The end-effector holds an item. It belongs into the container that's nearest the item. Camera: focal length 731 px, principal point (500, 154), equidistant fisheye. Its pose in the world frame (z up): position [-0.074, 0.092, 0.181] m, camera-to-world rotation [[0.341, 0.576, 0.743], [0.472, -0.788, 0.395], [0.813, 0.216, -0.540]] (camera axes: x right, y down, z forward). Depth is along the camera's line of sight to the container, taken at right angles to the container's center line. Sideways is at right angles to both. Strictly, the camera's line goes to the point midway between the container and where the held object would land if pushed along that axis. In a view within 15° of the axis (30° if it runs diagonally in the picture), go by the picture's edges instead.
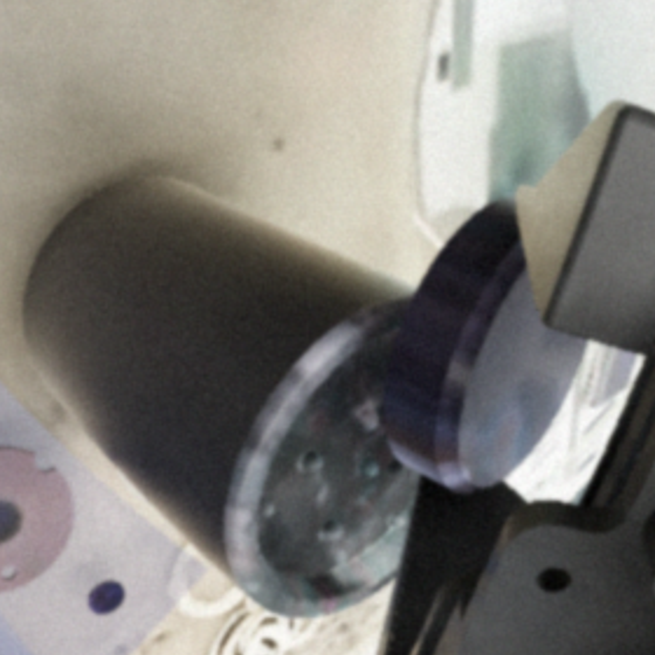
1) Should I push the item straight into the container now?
Not yet. Swing the item's back end 4 deg toward the viewer, pivoting on its leading end. Shift the item 32.3 mm toward the bottom of the picture and 2.8 mm toward the viewer. Then push it straight in.
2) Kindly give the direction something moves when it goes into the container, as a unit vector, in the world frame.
[0.00, 0.00, -1.00]
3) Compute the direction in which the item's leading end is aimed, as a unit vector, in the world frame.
[-0.07, -0.02, -1.00]
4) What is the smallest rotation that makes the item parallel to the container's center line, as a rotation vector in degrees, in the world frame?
[1, -4, 0]
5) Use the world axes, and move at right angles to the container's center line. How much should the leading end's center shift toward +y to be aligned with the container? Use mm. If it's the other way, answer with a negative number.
-32.4
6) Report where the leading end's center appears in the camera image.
(477, 337)
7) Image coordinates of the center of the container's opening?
(384, 471)
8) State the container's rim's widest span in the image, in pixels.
310
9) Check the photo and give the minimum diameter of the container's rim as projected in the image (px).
170
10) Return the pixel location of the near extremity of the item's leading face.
(417, 286)
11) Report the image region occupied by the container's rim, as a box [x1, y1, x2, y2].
[258, 323, 480, 601]
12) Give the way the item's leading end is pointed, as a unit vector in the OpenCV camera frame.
[-0.85, -0.24, 0.48]
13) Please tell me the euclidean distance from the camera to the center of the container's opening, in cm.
14.6 cm
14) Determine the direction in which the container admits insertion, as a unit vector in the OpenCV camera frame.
[-0.81, -0.22, 0.54]
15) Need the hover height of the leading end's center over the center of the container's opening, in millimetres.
3.0
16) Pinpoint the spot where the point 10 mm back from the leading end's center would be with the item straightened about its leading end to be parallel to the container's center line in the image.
(519, 355)
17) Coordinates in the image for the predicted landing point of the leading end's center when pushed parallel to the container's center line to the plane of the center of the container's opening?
(465, 332)
